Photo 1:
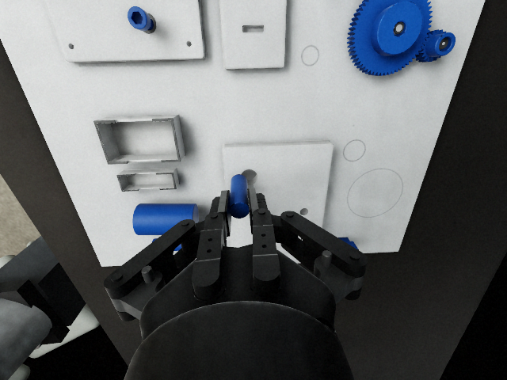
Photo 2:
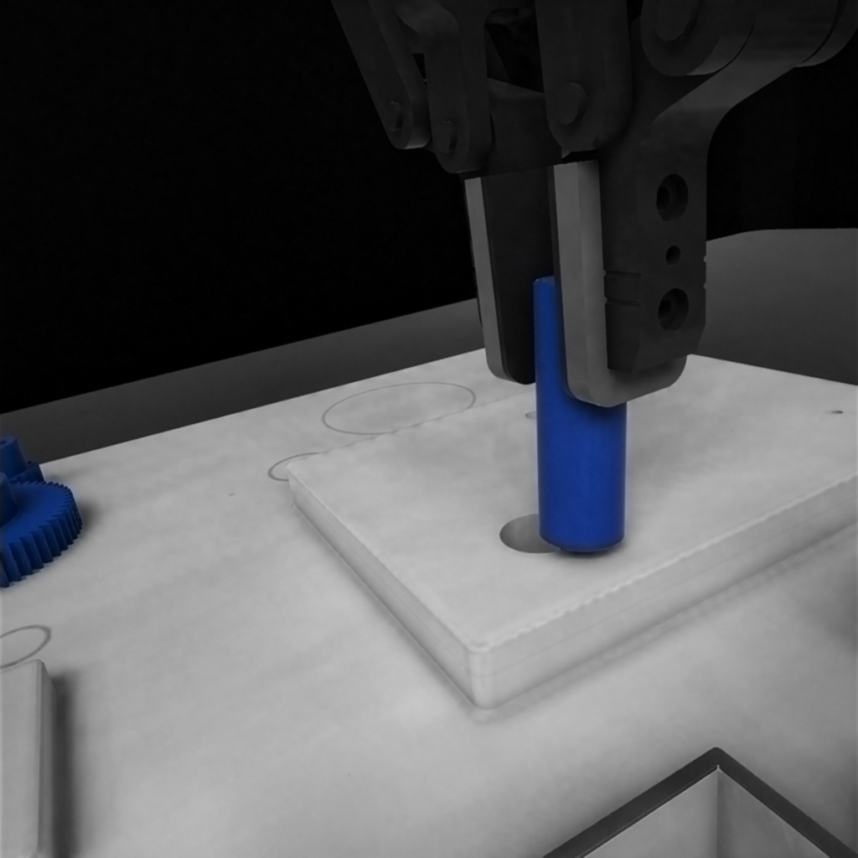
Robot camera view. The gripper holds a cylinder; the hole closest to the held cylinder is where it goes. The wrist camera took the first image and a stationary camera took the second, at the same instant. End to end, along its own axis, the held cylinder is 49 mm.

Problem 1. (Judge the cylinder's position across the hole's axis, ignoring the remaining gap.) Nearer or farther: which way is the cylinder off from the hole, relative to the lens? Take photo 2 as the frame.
Nearer
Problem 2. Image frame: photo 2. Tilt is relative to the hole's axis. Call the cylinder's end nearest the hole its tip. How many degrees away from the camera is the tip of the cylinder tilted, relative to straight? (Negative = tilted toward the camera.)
-3.2°
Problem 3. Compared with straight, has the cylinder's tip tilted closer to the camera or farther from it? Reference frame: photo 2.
Closer to the camera.
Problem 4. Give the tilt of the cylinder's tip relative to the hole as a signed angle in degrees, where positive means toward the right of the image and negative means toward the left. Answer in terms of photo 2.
-3.1°
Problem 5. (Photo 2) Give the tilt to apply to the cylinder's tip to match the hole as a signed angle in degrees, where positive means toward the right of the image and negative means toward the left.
+3.1°
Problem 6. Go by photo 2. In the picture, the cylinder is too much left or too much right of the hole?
Too much right
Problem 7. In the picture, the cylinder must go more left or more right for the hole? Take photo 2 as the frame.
More left
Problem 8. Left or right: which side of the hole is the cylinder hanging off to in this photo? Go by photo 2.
right
